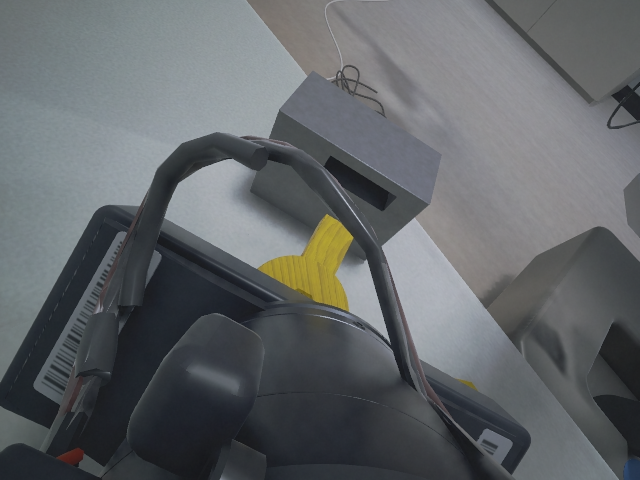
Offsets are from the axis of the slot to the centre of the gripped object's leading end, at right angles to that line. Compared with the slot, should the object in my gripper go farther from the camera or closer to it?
It should go closer to the camera.
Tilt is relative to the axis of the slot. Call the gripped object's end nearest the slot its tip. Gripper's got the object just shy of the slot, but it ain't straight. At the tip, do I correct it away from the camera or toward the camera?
Away
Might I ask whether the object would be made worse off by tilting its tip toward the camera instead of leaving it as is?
Yes
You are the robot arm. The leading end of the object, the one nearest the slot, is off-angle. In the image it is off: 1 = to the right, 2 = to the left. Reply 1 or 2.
1
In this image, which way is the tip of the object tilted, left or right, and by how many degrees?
Right, 3 degrees
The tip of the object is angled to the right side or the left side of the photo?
It is angled to the right side.
